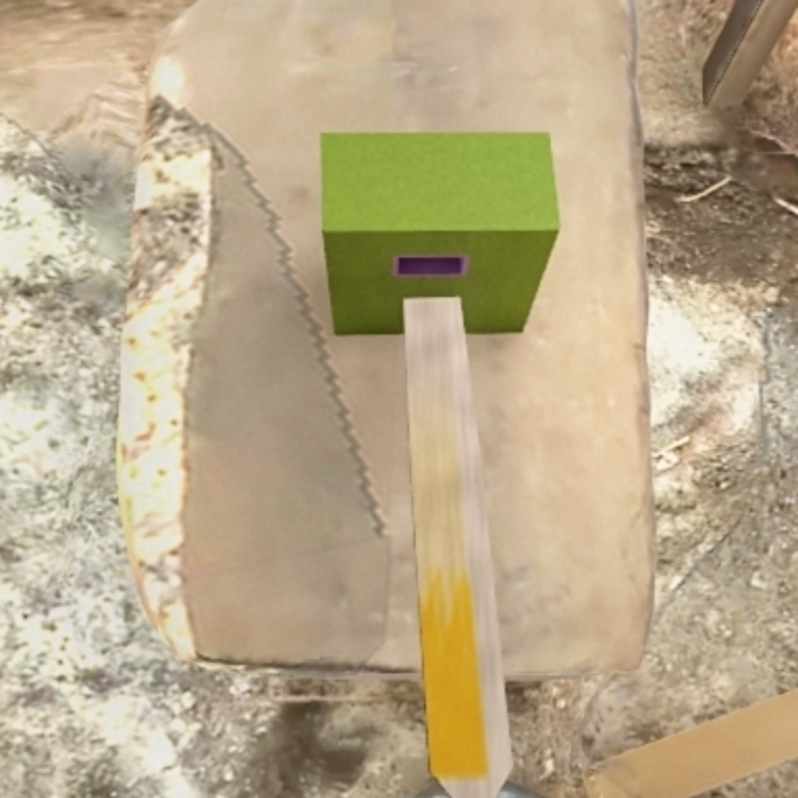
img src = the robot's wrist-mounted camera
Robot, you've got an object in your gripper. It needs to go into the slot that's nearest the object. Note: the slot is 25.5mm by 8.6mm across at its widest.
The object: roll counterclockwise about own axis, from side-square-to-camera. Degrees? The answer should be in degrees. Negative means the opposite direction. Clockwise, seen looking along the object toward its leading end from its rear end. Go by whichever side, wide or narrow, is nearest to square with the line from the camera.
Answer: -6.5
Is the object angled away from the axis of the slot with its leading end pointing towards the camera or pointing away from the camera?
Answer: away
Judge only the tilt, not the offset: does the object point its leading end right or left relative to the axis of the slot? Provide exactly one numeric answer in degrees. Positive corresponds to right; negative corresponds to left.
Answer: -1.0
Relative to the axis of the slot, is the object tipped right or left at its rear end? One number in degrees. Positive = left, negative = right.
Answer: -1.0
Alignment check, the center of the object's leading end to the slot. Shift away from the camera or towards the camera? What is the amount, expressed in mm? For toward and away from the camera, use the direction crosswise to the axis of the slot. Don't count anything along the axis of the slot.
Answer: away, 8 mm
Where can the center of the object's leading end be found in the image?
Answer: [431, 302]
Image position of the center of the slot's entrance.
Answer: [430, 266]
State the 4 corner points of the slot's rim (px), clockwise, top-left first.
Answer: [398, 257], [464, 257], [461, 273], [397, 274]
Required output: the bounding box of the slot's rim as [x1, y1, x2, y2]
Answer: [397, 257, 464, 274]
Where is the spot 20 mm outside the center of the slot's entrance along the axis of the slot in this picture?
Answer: [433, 310]
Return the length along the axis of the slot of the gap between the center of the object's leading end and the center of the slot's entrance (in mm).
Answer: 23 mm
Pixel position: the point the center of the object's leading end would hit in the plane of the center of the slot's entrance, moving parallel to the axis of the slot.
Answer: [428, 249]
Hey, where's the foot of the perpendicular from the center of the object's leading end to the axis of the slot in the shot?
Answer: [433, 317]
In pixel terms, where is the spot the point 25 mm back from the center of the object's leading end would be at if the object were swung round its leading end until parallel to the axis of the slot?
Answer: [434, 362]
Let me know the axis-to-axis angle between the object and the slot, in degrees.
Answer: 9.8°
